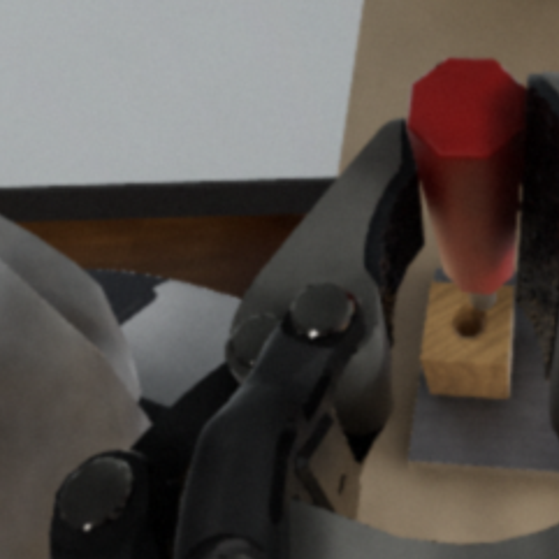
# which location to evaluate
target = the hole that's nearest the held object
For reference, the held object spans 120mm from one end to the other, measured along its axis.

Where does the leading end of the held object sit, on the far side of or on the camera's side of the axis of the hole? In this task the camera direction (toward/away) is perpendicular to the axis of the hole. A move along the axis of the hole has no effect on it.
camera's side

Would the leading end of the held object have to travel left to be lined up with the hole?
yes

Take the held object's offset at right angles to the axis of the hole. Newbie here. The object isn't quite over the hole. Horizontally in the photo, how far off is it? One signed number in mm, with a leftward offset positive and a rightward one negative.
-5.6 mm

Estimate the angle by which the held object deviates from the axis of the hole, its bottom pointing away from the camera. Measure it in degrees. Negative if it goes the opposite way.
+13

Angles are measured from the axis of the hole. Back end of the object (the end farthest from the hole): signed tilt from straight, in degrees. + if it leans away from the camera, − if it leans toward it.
-13°
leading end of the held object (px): (482, 298)
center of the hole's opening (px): (468, 321)
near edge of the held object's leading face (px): (484, 311)
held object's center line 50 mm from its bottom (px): (478, 249)
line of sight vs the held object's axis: 14 degrees
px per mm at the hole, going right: 2.9
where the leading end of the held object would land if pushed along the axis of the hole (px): (485, 327)
